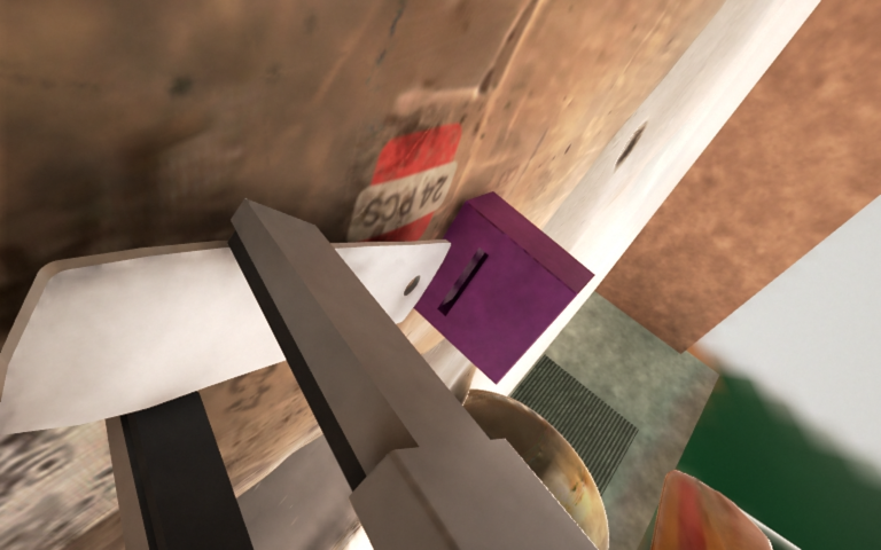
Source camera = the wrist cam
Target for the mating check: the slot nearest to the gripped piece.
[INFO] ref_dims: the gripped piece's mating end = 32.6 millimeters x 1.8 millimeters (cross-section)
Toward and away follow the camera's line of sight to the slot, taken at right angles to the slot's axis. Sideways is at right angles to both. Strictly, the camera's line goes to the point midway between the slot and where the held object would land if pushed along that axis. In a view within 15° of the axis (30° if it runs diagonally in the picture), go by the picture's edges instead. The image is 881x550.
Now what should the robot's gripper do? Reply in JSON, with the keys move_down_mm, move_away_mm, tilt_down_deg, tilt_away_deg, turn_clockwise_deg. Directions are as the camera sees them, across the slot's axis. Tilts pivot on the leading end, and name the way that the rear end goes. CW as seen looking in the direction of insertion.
{"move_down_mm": 7.0, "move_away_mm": 9.1, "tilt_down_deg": 7, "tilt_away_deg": 16, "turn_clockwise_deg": 6}
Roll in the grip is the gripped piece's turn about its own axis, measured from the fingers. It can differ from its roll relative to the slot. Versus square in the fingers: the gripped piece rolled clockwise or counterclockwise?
Counterclockwise
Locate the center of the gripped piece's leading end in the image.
[427, 281]
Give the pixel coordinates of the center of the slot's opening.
[461, 283]
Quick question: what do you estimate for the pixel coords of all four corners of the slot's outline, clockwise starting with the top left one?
[479, 247], [489, 255], [445, 316], [437, 308]
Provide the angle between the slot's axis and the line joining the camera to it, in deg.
35
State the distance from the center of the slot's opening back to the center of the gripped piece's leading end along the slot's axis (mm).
31
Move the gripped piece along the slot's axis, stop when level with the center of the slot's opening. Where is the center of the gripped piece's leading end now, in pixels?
[469, 258]
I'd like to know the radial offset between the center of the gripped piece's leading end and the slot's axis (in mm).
11
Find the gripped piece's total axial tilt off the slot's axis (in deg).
18
